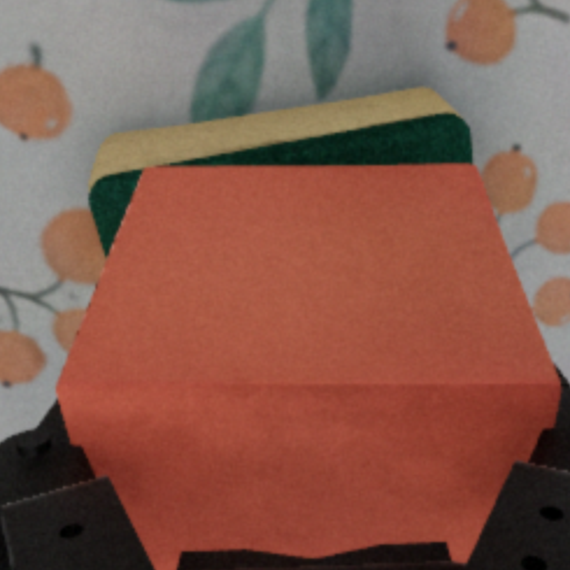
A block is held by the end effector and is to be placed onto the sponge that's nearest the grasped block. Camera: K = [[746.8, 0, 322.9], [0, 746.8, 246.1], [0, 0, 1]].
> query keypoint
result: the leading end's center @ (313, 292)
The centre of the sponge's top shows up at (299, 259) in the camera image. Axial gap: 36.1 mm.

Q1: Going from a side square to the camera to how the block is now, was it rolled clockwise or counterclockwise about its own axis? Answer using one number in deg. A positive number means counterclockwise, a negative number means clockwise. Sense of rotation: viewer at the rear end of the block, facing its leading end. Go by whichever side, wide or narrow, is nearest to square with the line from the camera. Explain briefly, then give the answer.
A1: Across its leading end, its midline runs from (162, 295) to (463, 290)
Square to the camera, that would run from (162, 296) to (464, 289)
So it's rolled about 1° clockwise
So: -1
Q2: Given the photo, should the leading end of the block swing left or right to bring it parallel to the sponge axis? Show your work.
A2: Leading end at (313, 292)
50 mm back along its center line: (317, 457)
If it were straight, that would be at (346, 425)
The difference has a component of 35.5 px left
At about 5.6 px/mm, that's 35.5 / 5.6 = 6.3 mm
Its rear end leans asin(6.3 / 50) = 7° that way, so its leading end points right
So: Left
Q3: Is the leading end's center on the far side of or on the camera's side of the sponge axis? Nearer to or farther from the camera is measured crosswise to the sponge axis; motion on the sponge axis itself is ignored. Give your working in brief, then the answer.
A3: Leading end at (313, 292), sponge at (299, 259)
Gap along the axis ≈ 36.1 mm
Pushed straight on, it lands at (298, 232)
Its miss has a component of 26.5 px towards the camera
Scale that way ≈ 3.2 px/mm
Offset = 26.5 / 3.2 = 8.3 mm
So: Camera's side
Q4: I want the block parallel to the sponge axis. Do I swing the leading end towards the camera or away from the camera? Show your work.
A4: Leading end at (313, 292)
50 mm back along its center line: (317, 457)
If it were straight, that would be at (346, 425)
The difference has a component of 27.4 px away from the camera
At about 4.44 px/mm, that's 27.4 / 4.44 = 6.2 mm
Its rear end leans asin(6.2 / 50) = 7° that way, so its leading end points towards the camera
So: Away
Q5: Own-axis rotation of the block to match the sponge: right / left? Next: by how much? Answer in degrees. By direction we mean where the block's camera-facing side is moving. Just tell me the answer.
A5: Left, 8°
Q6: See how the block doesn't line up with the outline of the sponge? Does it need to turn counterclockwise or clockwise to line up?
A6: counterclockwise
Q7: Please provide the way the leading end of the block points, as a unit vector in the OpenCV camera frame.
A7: [-0.03, -0.54, 0.84]
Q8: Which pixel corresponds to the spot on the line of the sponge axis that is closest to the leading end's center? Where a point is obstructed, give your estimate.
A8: (314, 323)
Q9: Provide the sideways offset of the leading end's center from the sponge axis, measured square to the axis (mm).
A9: 8.4 mm
